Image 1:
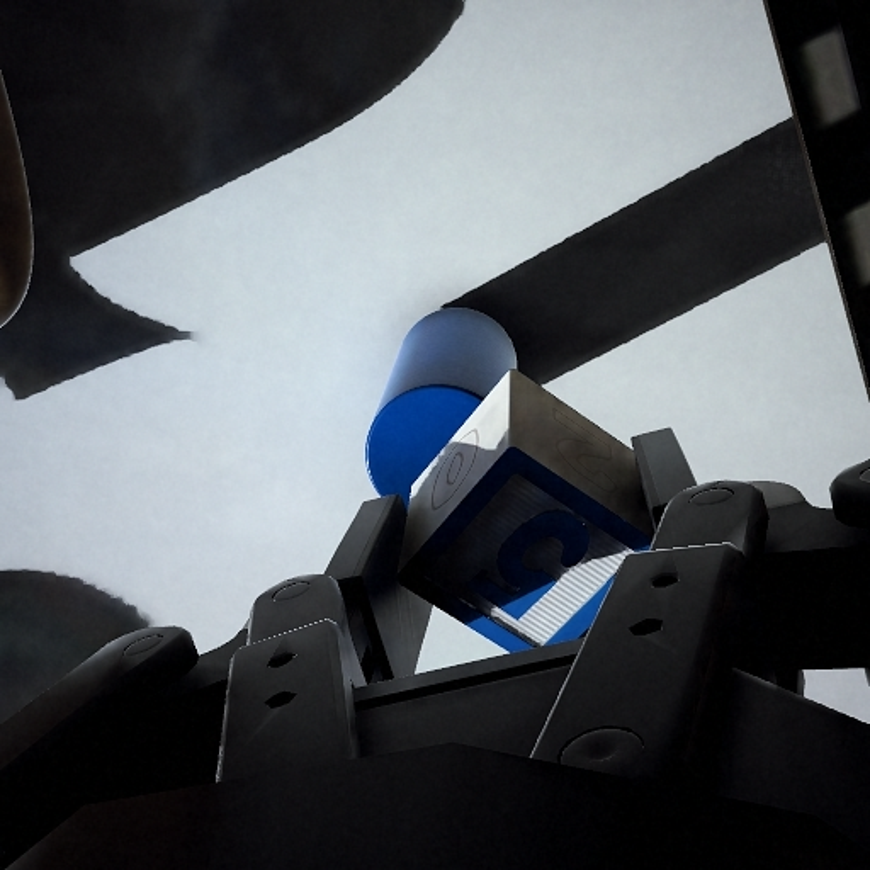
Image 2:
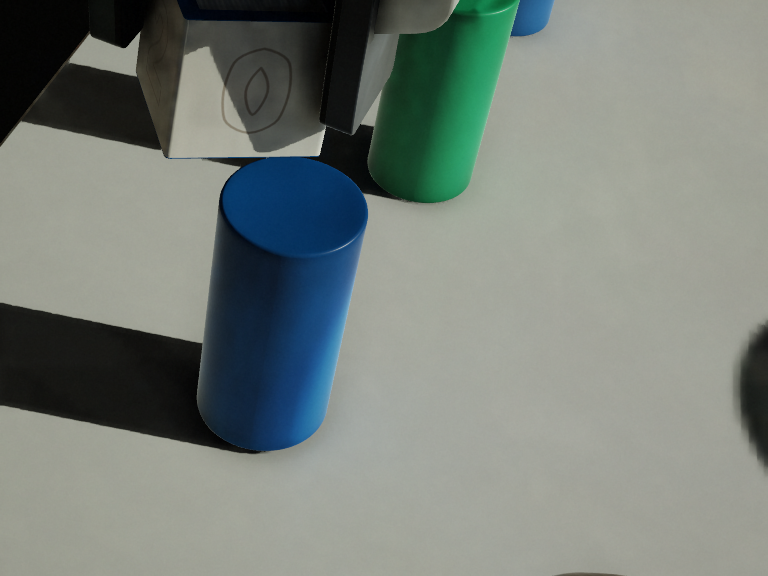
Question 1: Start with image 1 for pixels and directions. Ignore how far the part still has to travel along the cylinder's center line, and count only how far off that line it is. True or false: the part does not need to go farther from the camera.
False

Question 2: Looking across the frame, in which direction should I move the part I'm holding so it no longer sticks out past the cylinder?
To the left.

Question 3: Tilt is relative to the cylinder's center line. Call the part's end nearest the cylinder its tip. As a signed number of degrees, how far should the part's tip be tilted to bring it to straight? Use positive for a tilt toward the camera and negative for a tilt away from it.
-5.2°
